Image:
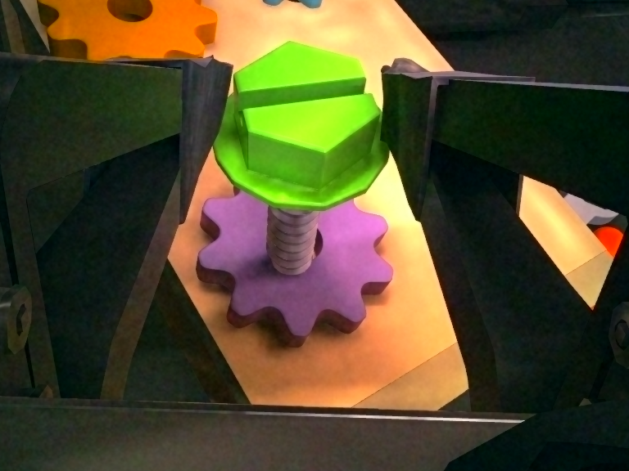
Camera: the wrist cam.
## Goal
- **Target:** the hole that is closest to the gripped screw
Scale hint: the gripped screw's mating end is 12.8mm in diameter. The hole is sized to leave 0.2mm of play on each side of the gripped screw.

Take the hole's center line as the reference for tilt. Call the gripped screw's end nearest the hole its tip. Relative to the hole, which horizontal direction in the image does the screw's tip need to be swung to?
Left

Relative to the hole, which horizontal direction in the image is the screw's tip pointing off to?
Right

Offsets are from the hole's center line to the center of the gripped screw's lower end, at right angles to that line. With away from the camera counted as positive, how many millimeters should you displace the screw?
7.2 mm

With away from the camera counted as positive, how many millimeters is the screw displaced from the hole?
-7.2 mm

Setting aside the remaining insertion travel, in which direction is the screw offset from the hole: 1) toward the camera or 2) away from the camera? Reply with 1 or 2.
1
